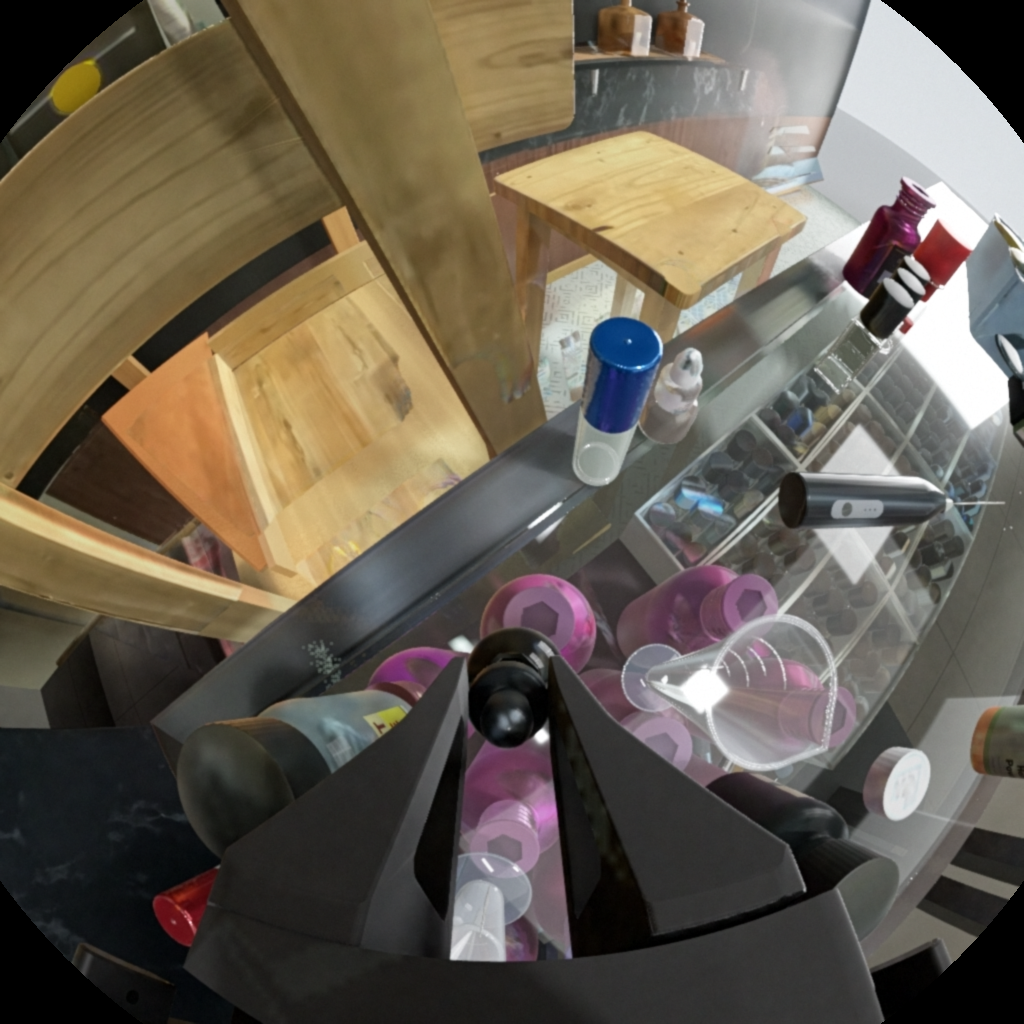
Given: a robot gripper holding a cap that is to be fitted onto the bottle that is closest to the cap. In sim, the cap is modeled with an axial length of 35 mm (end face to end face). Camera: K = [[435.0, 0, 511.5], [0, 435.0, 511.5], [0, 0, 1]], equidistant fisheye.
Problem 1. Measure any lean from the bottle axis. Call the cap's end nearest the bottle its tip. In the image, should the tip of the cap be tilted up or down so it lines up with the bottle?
down
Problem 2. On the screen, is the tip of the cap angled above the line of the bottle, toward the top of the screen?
Yes
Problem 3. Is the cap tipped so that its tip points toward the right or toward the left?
Its tip points toward the left.
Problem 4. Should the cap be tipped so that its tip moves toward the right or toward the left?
Its tip should move toward the right.
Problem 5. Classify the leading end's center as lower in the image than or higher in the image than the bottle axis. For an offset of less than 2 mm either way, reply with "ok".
Lower
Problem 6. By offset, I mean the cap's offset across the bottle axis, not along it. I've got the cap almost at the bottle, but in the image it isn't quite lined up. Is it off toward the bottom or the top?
bottom
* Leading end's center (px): (508, 697)
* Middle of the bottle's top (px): (510, 680)
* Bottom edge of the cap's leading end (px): (508, 733)
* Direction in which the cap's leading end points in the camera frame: [0.01, 0.22, 0.98]
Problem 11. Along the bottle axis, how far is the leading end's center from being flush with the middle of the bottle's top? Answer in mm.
Hard to tell when looking along the axis: about 0 to 12 mm. A look from the side would settle it.
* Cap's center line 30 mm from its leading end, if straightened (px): (498, 710)
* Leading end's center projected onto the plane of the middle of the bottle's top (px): (508, 697)
